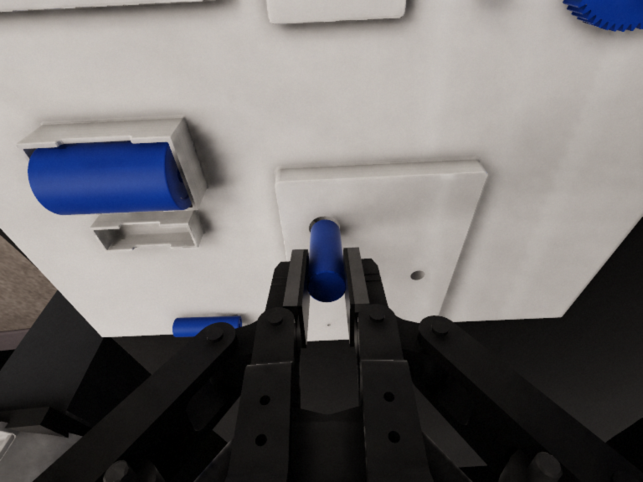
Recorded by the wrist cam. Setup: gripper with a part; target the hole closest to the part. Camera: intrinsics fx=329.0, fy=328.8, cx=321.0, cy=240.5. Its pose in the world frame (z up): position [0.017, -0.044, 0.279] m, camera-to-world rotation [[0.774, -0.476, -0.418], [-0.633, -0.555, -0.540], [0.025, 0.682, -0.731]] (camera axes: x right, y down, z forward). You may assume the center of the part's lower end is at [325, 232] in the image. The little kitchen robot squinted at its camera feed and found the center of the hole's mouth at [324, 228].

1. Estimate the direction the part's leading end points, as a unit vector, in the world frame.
[-0.14, -0.21, -0.97]
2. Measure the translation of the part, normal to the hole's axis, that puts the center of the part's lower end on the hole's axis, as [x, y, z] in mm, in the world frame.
[-1.2, -1.0, 0.0]
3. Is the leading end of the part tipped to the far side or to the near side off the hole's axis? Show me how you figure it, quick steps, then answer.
If it were straight, the part would be seen about 42° from end-on
It's seen about 27° from end-on
Its back end leans 42 - 27 = 15° to the near side, so its leading end points to the far side
Answer: Far side
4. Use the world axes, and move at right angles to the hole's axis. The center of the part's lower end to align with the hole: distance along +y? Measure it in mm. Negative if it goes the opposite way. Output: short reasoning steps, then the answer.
Move right ≈ -0.4 mm, along [0.80, -0.60, 0.00]
Move to the far side ≈ 1.5 mm, along [-0.60, -0.80, 0.00]
y: -0.4 × -0.6 + 1.5 × -0.8 = -1.0 mm
Answer: -1.0
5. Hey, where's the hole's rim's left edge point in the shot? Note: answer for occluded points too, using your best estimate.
[309, 229]
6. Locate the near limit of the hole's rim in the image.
[323, 216]
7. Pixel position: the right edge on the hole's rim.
[339, 227]
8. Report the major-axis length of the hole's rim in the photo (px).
30
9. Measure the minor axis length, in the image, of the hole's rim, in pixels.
23
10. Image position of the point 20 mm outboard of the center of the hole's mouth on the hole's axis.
[325, 254]
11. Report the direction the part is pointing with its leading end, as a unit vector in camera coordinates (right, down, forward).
[0.00, -0.48, 0.88]
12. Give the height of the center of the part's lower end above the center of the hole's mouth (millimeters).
5.3
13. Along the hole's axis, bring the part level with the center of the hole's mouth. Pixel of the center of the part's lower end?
[325, 226]
